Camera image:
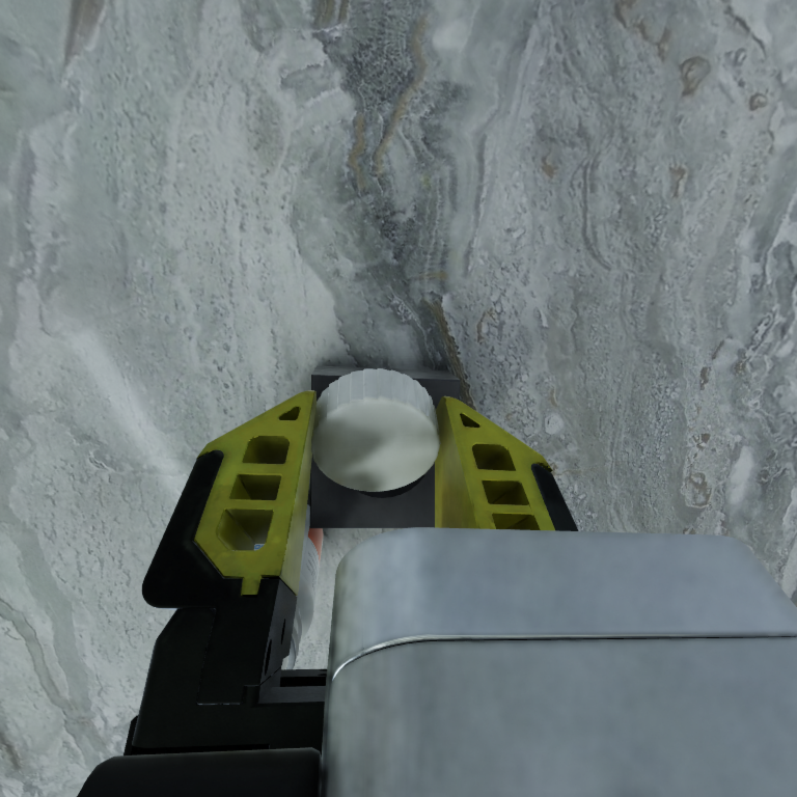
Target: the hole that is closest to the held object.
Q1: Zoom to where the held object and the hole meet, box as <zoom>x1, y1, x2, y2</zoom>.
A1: <zoom>230, 240, 540, 550</zoom>
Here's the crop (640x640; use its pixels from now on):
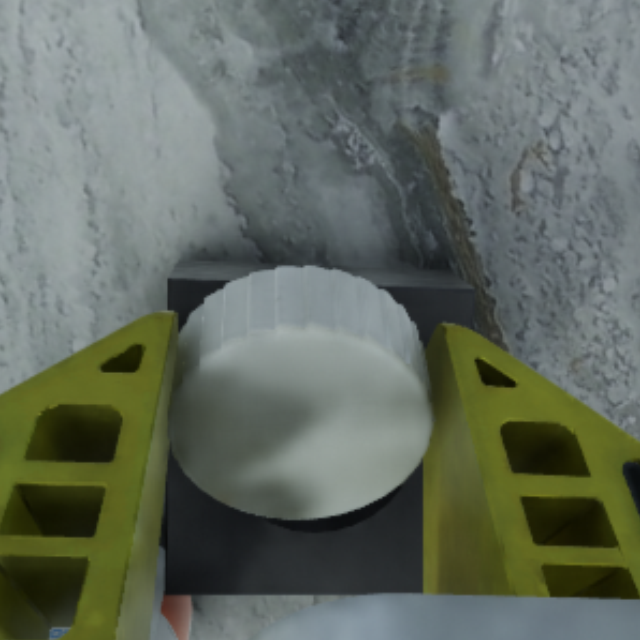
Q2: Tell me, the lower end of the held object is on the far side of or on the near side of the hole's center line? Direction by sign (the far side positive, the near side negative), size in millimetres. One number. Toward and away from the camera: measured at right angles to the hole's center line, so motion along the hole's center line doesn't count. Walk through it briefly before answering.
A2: Leading end at (299, 369), hole at (318, 438)
Gap along the axis ≈ 32.8 mm
Pushed straight in, it lands at (291, 327)
Its miss has a component of 114.3 px to the near side
Scale that way ≈ 4.69 px/mm
Offset = 114.3 / 4.69 = 24.4 mm
Answer: -24.4
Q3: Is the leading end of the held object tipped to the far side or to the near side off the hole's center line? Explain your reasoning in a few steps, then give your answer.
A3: Leading end at (299, 369)
10 mm back along its center line: (301, 410)
If it were straight, that would be at (302, 386)
The difference has a component of 25.0 px to the far side
At about 6.12 px/mm, that's 25.0 / 6.12 = 4.1 mm
Its rear end leans asin(4.1 / 10) = 24° that way, so its leading end points to the near side
Answer: Near side
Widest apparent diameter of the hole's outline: 203 px
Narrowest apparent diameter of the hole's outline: 190 px
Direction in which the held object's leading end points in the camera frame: [-0.06, -0.60, 0.79]
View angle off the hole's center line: 20°
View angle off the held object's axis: 40°
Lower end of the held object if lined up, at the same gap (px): (331, 502)
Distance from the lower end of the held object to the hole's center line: 24.4 mm
